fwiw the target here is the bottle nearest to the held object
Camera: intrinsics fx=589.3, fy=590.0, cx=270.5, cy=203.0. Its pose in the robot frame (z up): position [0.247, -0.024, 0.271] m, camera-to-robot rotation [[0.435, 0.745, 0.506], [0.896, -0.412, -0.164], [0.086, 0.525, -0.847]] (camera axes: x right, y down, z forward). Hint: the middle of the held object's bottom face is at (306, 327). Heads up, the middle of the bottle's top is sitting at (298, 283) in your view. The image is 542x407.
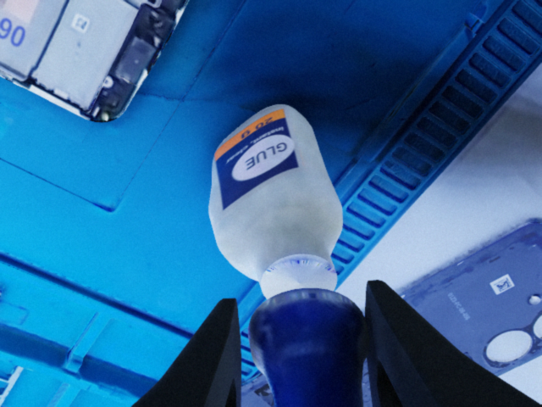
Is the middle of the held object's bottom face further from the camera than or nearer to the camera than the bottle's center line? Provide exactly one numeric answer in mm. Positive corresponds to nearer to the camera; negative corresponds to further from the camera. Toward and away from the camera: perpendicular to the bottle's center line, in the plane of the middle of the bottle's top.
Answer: 7.0
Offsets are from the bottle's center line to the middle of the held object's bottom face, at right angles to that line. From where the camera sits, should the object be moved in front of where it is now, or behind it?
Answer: behind
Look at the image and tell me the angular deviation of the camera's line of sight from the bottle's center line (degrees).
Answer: 40.2
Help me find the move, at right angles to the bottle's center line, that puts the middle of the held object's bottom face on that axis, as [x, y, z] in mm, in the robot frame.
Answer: [6.8, -1.7, 0.0]
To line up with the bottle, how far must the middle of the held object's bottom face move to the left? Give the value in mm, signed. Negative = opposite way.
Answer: -0.2
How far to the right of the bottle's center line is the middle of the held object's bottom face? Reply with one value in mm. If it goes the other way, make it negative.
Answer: -0.2
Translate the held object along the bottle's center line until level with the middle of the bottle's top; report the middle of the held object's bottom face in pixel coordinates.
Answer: (293, 260)
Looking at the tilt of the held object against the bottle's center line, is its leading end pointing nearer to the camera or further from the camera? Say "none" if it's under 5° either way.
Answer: none
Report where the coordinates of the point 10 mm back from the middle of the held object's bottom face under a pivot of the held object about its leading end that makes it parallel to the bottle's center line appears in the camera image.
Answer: (314, 366)
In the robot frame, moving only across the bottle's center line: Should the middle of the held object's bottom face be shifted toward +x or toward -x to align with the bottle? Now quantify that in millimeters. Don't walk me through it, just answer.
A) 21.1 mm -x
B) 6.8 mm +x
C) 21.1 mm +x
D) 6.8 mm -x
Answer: B
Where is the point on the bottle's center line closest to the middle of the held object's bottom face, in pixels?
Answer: (312, 352)
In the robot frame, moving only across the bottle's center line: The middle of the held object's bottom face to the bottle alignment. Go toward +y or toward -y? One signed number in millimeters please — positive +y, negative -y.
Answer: -1.7
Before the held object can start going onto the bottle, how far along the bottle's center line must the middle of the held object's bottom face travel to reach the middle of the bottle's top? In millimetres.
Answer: 21.4 mm
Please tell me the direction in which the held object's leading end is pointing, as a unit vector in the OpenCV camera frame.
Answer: [-0.06, -0.55, 0.83]
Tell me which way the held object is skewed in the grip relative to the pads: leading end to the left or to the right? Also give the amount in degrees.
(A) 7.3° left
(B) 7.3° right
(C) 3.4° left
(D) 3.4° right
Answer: C
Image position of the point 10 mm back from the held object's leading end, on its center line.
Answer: (312, 367)
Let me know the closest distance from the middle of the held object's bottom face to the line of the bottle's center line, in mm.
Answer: 7.0
